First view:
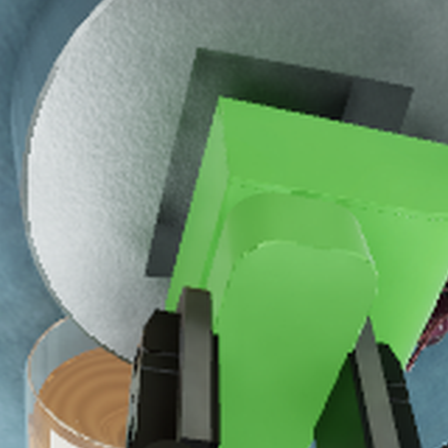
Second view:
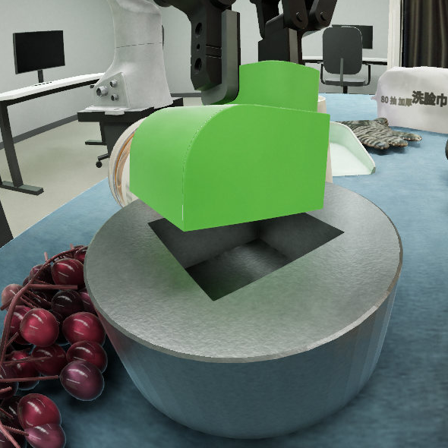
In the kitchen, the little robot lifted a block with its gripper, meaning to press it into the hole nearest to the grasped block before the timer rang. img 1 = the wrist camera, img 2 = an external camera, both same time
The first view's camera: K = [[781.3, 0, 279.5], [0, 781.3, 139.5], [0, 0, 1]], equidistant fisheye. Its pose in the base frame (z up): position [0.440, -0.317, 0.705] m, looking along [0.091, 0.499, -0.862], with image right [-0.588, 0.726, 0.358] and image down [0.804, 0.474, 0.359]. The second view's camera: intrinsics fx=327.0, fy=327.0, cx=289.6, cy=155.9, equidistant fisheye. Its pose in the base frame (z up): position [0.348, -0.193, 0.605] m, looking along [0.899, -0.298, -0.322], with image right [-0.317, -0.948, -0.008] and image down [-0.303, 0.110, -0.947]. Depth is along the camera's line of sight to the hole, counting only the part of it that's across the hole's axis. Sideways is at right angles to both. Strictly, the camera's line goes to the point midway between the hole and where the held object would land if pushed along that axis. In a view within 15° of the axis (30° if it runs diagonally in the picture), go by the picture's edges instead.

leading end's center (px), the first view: [307, 228]
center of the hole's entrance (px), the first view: [281, 180]
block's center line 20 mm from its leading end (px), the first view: [319, 273]
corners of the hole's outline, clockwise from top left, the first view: [197, 47], [414, 87], [348, 287], [143, 276]
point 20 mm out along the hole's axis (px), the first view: [311, 214]
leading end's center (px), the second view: [219, 200]
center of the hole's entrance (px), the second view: [239, 229]
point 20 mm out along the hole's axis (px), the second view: [236, 186]
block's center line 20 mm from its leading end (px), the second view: [221, 152]
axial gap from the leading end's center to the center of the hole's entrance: 12.5 mm
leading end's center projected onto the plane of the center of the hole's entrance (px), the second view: [222, 226]
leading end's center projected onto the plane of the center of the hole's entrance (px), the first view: [289, 206]

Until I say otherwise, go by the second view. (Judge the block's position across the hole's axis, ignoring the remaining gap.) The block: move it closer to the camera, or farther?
Closer

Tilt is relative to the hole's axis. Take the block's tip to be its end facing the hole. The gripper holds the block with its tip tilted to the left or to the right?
The tip is tilted to the left.

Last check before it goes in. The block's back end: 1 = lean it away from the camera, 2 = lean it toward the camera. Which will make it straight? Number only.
2

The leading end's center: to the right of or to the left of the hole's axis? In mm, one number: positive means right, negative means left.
-7.4

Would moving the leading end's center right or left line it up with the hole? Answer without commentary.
right
